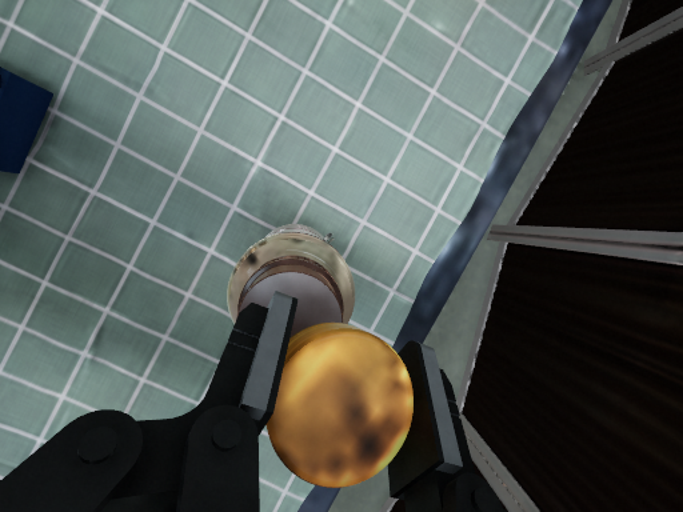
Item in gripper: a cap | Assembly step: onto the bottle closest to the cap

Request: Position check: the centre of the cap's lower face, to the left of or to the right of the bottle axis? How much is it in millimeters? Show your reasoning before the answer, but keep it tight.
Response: Leading end at (330, 390), bottle at (290, 323)
Gap along the axis ≈ 13.5 mm
Pushed straight on, it lands at (327, 370)
Its miss has a component of 34.0 px to the right
Scale that way ≈ 3.06 px/mm
Offset = 34.0 / 3.06 = 11.1 mm
Final answer: 11.1 mm right

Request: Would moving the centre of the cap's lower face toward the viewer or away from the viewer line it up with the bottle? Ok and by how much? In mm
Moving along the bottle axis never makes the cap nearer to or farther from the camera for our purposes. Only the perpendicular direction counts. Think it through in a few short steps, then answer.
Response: Leading end at (330, 390), bottle at (290, 323)
Gap along the axis ≈ 13.5 mm
Pushed straight on, it lands at (327, 370)
Its miss has a component of 49.8 px away from the viewer
Scale that way ≈ 2.93 px/mm
Offset = 49.8 / 2.93 = 17.0 mm
Final answer: 17.0 mm toward

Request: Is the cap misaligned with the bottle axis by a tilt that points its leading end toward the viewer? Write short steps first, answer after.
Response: Leading end at (330, 390)
10 mm back along its center line: (339, 400)
If it were straight, that would be at (333, 408)
The difference has a component of 6.8 px toward the viewer
At about 3.52 px/mm, that's 6.8 / 3.52 = 1.9 mm
Its back end leans asin(1.9 / 10) = 11° that way, so its leading end points away from the viewer
Final answer: No

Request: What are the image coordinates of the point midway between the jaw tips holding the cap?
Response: (343, 351)

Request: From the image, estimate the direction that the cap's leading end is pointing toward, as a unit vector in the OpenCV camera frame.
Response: [-0.27, 0.09, 0.96]

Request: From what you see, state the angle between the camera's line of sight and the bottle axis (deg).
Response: 17

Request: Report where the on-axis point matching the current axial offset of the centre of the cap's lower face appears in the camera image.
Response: (289, 337)
